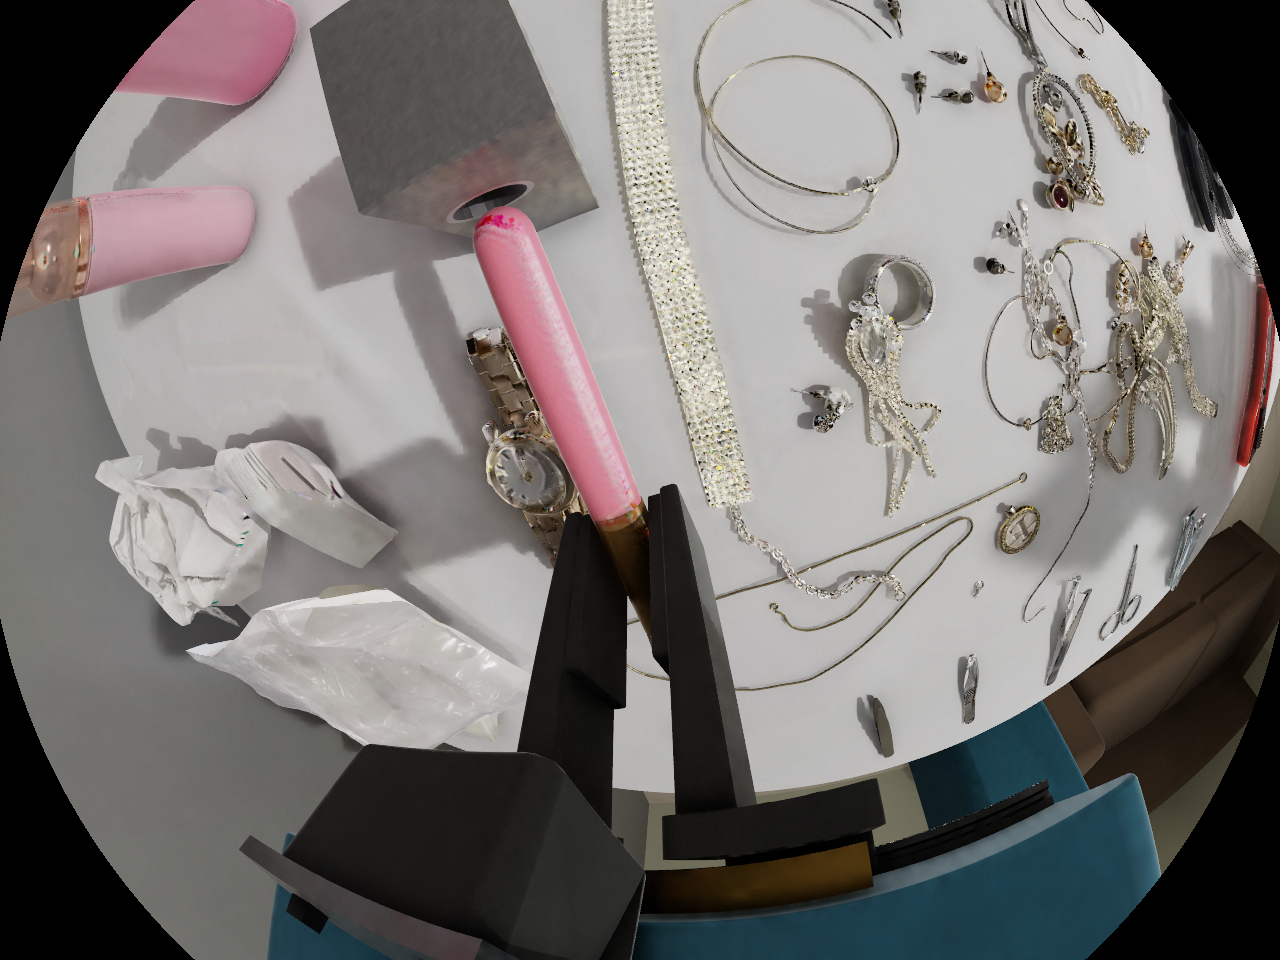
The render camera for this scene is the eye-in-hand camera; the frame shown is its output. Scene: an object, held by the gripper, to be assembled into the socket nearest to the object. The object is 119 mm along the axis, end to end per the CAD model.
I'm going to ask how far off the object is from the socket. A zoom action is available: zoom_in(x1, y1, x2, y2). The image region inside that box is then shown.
zoom_in(350, 110, 620, 380)
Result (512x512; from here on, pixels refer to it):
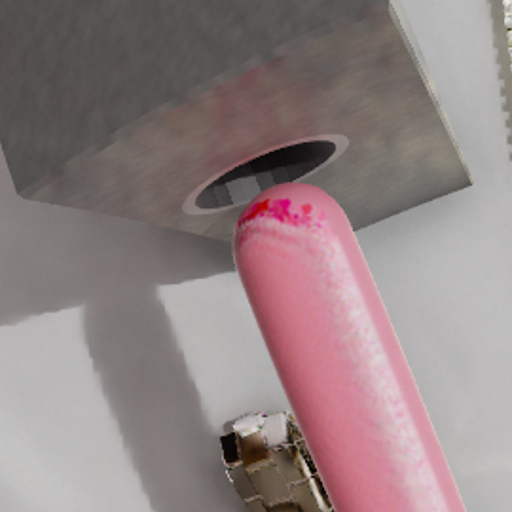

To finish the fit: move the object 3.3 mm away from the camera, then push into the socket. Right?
No. That move goes the wrong way. Shift the object 3.3 mm towards the camera. Then push it straight in.
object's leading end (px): [270, 189]
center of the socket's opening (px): [265, 175]
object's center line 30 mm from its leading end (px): [371, 434]
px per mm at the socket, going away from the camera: 2.6
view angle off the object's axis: 72.6°
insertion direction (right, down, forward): [-0.33, -0.86, -0.39]
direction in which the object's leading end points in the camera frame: [-0.35, -0.86, -0.37]
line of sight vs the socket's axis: 73.4°
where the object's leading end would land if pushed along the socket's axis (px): [267, 183]
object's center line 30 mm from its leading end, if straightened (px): [367, 436]
